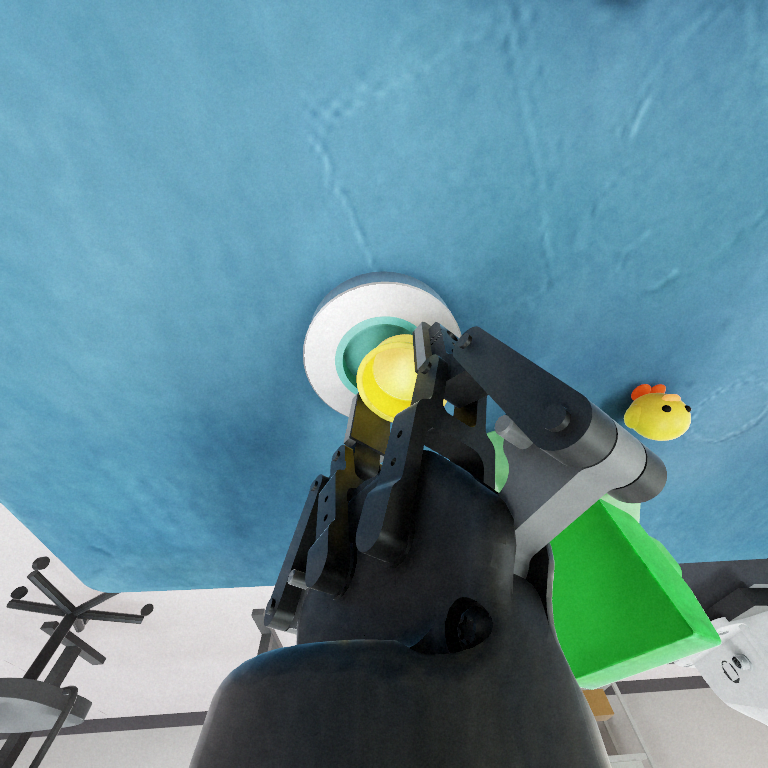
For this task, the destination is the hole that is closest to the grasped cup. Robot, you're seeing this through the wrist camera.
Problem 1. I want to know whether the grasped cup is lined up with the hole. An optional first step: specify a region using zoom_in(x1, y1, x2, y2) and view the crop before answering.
zoom_in(280, 230, 510, 460)
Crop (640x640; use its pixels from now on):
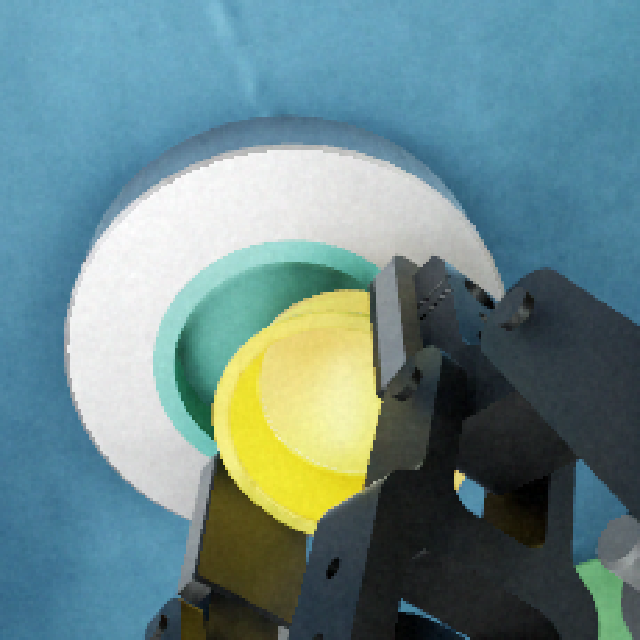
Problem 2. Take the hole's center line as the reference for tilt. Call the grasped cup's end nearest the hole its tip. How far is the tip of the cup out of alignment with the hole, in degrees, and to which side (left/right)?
14 degrees, right
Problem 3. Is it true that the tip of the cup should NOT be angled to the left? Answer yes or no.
no
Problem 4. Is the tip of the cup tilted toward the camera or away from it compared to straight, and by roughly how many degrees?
Away from the camera, 5°
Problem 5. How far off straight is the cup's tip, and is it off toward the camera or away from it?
5°, away from the camera
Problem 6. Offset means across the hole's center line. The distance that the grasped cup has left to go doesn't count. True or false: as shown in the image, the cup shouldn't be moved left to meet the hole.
False
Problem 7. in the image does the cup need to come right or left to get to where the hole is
left
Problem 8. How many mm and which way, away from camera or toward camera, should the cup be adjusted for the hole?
3 mm toward the camera.
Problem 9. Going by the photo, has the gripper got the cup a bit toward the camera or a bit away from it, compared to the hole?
A bit away from the camera, 3 mm.
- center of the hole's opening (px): (289, 369)
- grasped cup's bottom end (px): (354, 388)
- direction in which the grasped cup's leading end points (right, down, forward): [0.20, -0.49, 0.85]
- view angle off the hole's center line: 30°
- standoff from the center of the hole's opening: 5 mm
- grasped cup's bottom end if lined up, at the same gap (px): (291, 383)
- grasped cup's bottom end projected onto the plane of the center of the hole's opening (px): (351, 374)
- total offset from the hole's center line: 13 mm
